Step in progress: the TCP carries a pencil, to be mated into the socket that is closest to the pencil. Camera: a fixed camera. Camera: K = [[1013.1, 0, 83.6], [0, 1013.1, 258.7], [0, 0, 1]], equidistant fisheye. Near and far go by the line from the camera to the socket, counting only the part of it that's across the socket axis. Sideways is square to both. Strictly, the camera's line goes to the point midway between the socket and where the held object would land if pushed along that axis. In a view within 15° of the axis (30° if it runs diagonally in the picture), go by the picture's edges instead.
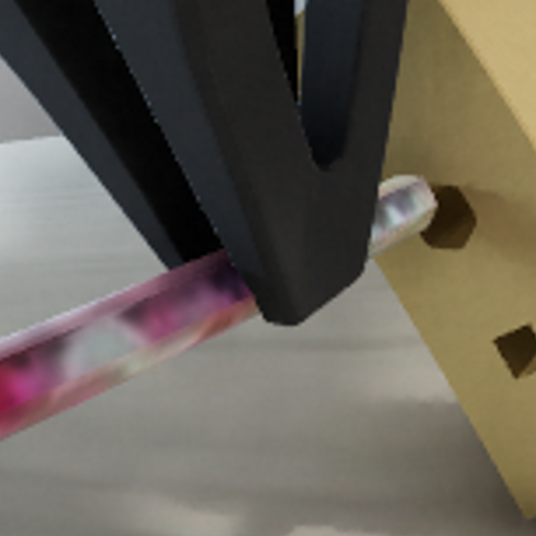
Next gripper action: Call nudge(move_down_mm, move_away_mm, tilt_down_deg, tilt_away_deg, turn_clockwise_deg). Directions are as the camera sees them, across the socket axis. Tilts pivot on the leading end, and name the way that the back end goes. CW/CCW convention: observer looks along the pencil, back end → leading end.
nudge(3.8, -0.2, 6, 4, 0)
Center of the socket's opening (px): (442, 217)
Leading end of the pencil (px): (413, 202)
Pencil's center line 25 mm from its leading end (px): (302, 253)
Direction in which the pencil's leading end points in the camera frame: [0.73, -0.27, 0.63]
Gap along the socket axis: 3.0 mm
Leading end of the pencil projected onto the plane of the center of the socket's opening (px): (424, 194)
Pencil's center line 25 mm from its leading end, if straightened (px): (307, 279)
